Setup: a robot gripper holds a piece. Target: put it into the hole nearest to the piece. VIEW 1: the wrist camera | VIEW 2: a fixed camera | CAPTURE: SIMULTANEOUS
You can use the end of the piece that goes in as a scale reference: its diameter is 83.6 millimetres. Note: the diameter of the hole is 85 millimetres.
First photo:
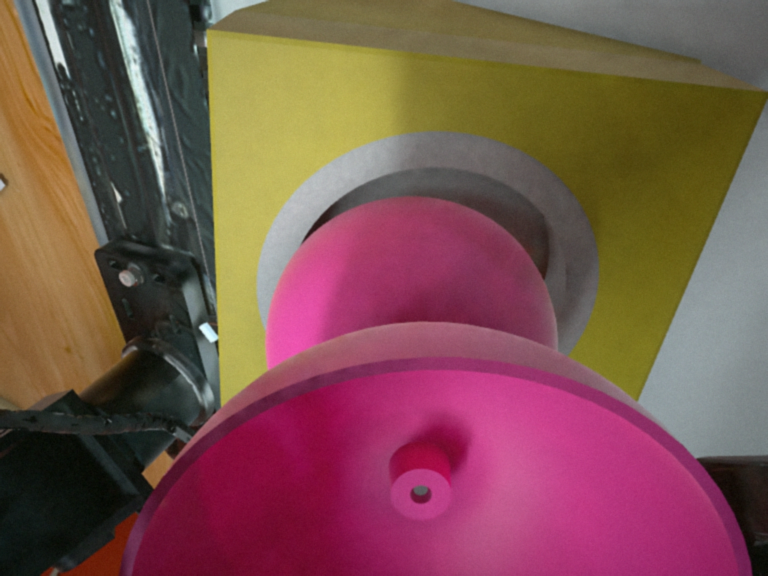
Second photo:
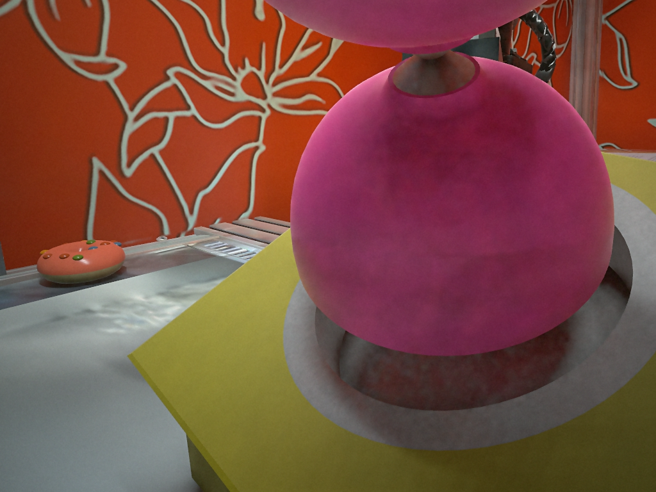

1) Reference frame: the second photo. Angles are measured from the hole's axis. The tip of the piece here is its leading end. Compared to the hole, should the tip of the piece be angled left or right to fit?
Right.

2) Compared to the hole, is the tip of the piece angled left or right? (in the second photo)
Left.

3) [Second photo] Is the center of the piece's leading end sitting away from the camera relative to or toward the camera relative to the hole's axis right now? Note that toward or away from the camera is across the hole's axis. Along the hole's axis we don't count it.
away

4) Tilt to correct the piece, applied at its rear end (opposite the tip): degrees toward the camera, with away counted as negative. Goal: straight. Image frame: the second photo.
-8.2°

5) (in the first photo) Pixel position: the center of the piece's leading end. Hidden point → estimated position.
(409, 336)

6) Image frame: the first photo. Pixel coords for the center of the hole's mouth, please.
(427, 299)

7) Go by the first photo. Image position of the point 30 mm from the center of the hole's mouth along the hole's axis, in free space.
(437, 359)

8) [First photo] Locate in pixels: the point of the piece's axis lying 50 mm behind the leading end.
(416, 425)

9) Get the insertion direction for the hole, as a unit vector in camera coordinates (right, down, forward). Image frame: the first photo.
[-0.03, -0.52, 0.86]

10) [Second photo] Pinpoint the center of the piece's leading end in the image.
(444, 228)

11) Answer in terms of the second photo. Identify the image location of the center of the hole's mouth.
(459, 278)

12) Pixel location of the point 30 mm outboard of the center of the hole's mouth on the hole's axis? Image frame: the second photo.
(429, 191)

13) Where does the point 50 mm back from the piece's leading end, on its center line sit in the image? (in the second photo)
(432, 62)

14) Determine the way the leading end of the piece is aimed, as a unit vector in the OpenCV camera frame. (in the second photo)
[0.19, 0.70, 0.69]

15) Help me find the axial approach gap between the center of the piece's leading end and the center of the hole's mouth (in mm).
11.4 mm

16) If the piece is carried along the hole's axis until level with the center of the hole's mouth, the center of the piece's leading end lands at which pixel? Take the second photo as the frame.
(455, 259)

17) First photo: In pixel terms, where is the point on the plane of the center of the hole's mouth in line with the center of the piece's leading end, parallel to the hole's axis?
(407, 315)
